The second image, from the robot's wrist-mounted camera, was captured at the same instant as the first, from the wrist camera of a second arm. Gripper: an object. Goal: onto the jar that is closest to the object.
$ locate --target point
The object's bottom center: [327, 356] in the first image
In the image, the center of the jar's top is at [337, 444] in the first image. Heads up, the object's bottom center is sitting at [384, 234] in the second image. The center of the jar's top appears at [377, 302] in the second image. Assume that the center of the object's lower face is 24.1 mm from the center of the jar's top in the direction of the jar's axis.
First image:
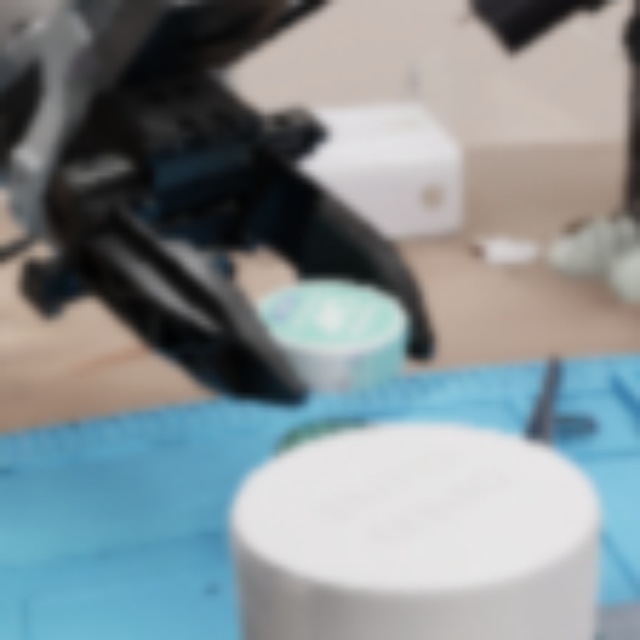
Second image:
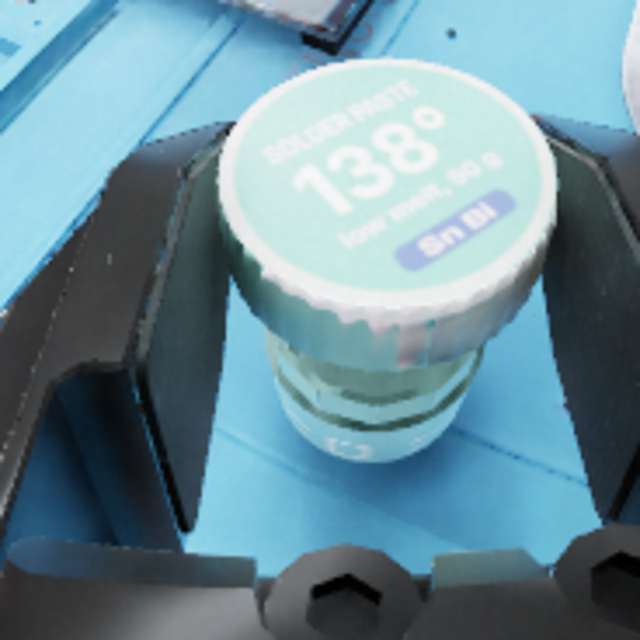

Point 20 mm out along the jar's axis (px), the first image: [334, 374]
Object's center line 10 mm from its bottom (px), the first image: [329, 321]
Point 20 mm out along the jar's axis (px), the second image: [383, 233]
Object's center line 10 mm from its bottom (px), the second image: [388, 177]
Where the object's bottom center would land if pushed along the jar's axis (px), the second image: [377, 317]
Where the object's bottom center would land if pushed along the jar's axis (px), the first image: [331, 441]
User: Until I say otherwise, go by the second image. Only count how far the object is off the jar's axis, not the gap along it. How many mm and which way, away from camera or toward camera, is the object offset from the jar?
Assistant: 2.5 mm toward the camera.
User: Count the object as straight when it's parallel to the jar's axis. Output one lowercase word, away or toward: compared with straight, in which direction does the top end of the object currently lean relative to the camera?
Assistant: away
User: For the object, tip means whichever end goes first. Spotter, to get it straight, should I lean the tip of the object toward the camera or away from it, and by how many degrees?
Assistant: Away from the camera, 8°
